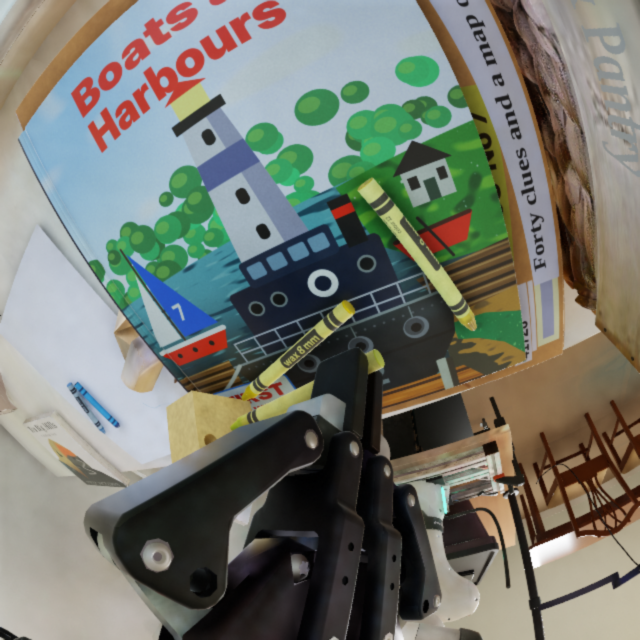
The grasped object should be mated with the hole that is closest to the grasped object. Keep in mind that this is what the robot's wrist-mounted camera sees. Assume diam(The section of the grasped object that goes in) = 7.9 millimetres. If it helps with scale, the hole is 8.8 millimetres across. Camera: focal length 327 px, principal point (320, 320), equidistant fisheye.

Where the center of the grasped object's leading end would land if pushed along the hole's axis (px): (223, 432)

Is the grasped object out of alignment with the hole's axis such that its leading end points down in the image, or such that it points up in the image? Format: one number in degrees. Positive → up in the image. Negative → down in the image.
1

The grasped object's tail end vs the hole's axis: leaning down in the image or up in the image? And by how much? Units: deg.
Down, 1 degree
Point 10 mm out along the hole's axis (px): (222, 436)
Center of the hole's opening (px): (210, 441)
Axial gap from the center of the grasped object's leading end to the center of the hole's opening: 0.007 m
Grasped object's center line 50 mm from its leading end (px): (300, 396)
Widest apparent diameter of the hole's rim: 17 px
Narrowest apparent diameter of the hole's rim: 12 px

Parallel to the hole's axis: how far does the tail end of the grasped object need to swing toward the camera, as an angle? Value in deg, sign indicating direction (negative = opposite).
-1

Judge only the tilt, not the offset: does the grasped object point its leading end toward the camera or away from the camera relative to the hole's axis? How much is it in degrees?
Away, 1 degree

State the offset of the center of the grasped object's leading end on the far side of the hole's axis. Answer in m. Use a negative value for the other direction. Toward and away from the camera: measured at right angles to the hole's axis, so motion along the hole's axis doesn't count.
0.012

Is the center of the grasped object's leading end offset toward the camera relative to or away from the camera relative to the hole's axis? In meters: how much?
Away, 0.012 m
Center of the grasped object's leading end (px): (231, 428)
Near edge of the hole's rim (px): (205, 444)
